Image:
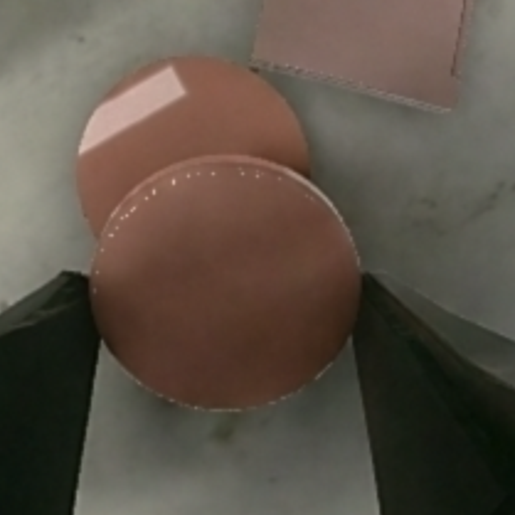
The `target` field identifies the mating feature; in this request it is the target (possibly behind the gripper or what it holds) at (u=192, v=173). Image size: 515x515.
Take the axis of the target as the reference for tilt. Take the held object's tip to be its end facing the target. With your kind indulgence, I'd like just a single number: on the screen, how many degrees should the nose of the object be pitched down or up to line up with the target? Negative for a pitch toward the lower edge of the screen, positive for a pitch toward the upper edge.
-13°

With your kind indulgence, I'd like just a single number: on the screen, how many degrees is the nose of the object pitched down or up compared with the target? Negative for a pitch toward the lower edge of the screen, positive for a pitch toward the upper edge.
+13°

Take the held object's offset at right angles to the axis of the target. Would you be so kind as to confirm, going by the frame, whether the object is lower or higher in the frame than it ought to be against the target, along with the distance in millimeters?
Lower, 23.4 mm

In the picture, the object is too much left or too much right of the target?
Too much right

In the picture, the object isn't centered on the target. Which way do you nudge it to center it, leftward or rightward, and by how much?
Leftward, 7.9 mm

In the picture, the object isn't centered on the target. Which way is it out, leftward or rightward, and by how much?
Rightward, 7.9 mm
